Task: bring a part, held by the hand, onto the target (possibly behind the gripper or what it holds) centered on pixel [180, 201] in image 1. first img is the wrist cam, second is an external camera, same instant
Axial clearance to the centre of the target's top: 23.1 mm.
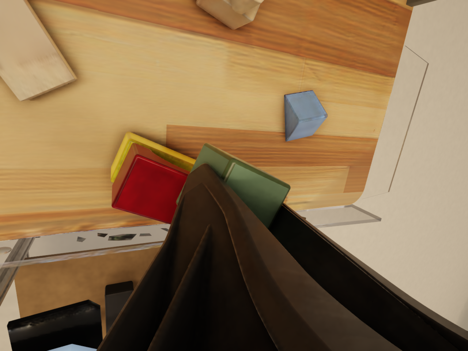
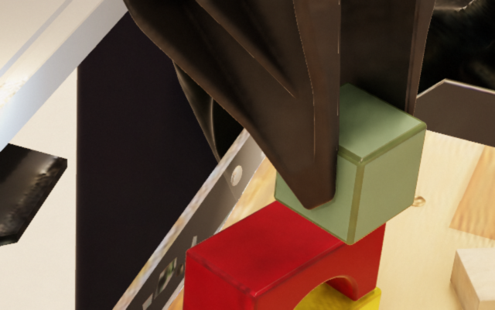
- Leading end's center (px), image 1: (216, 183)
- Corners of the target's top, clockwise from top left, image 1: (136, 153), (237, 195), (215, 238), (110, 208)
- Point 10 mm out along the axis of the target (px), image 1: (185, 208)
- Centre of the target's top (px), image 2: (289, 231)
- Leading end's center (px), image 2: (343, 203)
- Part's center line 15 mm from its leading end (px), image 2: (349, 160)
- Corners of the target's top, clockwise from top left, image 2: (183, 249), (318, 173), (389, 214), (255, 297)
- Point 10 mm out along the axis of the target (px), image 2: (292, 204)
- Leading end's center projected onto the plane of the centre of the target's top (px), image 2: (334, 266)
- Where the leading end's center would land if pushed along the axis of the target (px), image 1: (201, 169)
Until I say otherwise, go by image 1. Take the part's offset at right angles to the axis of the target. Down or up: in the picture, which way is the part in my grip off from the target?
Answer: up
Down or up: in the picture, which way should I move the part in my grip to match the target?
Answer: down
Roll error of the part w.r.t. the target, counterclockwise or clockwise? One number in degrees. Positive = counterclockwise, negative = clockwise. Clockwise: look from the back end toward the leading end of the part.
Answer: 0.4
